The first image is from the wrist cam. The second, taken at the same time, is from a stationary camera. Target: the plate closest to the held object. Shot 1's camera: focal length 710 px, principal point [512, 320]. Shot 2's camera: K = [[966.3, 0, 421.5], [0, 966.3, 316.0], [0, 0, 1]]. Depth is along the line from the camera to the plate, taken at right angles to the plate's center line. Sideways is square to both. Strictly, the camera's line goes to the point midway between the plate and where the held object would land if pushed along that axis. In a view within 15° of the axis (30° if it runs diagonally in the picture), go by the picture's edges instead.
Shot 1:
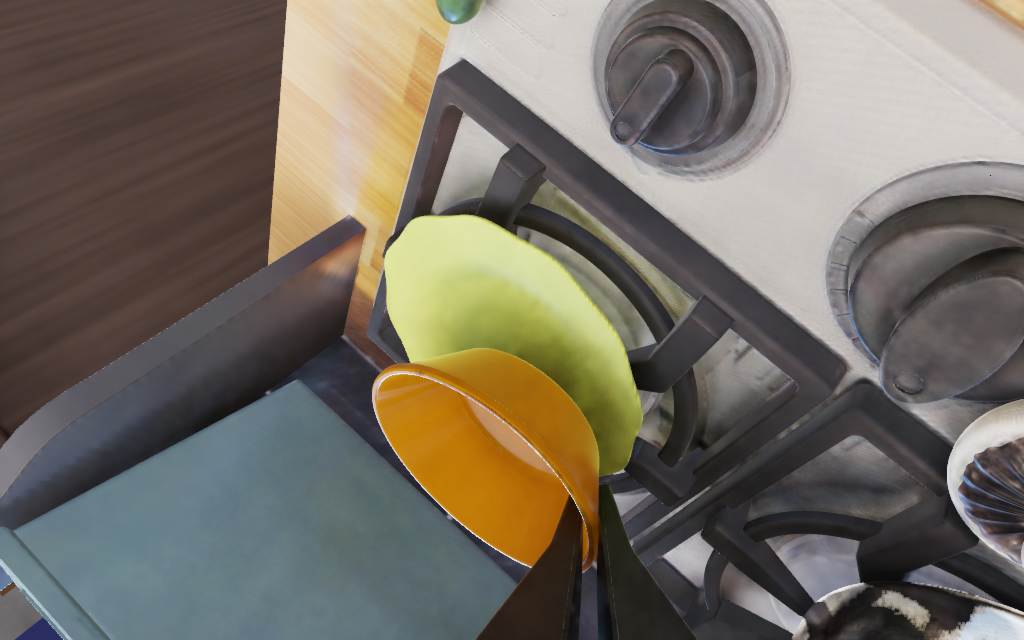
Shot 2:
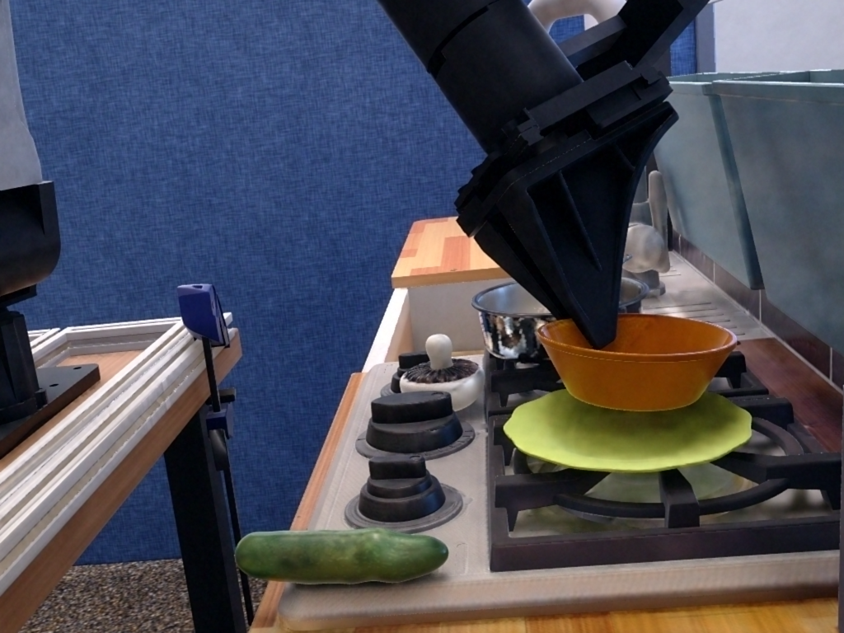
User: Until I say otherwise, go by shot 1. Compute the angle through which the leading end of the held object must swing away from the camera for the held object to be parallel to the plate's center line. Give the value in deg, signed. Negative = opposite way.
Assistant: 6
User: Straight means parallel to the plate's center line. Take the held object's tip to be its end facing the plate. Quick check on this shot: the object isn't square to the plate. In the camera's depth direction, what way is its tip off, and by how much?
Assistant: Toward the camera, 6°
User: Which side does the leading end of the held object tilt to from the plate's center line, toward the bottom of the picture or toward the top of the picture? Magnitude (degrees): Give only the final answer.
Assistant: 4 degrees up
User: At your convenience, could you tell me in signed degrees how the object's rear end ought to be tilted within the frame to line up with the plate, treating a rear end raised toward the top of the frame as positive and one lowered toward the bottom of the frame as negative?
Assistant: +4°
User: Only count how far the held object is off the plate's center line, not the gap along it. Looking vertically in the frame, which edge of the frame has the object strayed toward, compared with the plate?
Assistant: The bottom edge
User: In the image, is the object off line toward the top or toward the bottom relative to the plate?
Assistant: Toward the bottom
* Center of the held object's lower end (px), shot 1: [526, 413]
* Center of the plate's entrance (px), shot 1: [497, 360]
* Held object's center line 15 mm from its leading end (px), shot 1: [498, 448]
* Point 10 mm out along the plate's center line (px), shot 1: [477, 379]
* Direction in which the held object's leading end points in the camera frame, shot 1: [0.58, -0.61, 0.54]
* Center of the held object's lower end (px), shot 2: [632, 394]
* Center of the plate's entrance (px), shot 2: [636, 424]
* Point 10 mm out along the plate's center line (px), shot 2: [635, 400]
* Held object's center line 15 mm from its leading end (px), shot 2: [634, 359]
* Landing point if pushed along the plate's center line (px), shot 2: [633, 408]
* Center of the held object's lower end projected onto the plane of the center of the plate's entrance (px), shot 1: [538, 401]
